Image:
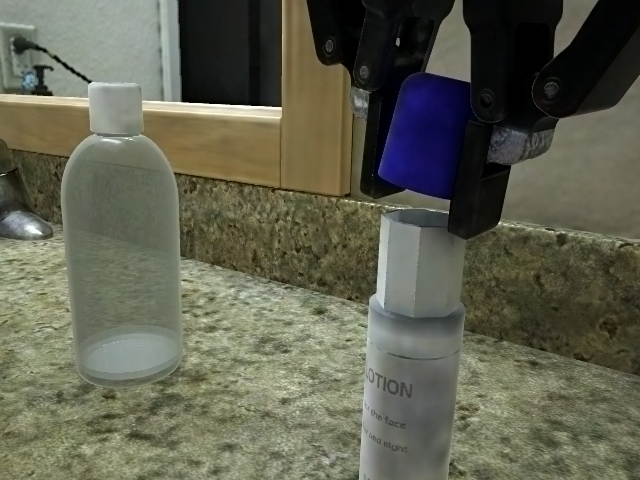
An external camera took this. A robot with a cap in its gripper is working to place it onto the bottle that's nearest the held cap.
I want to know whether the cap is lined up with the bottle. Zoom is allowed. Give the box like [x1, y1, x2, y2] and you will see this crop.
[280, 40, 520, 280]
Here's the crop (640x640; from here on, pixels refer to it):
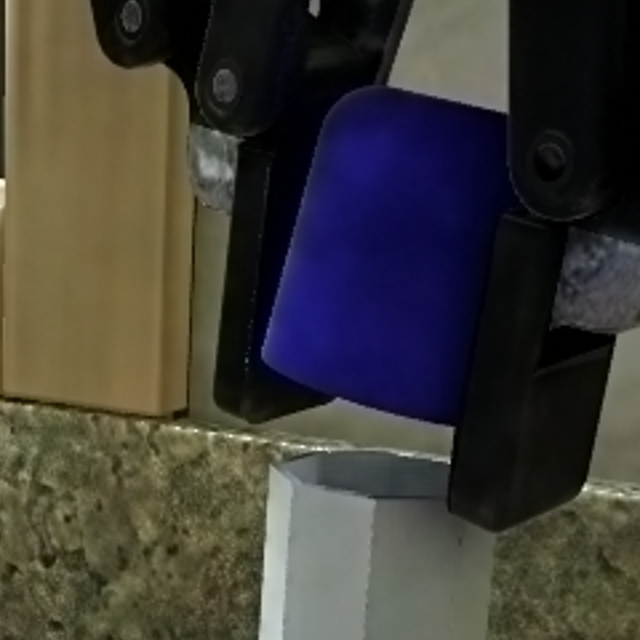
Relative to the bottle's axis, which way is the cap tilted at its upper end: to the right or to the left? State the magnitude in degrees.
11° right
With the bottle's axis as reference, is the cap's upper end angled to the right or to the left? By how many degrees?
11° right
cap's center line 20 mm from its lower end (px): (438, 235)
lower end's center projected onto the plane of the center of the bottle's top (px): (389, 475)
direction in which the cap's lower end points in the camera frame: [-0.21, 0.93, 0.31]
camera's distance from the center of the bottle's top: 20.7 cm
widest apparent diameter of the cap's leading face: 280 px
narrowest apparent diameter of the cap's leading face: 50 px
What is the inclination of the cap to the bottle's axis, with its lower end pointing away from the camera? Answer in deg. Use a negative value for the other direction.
1
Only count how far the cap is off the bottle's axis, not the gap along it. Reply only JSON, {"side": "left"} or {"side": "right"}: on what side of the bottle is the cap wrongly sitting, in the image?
{"side": "right"}
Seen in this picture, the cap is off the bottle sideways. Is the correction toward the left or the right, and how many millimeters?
Toward the left, 0.6 mm
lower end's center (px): (395, 386)
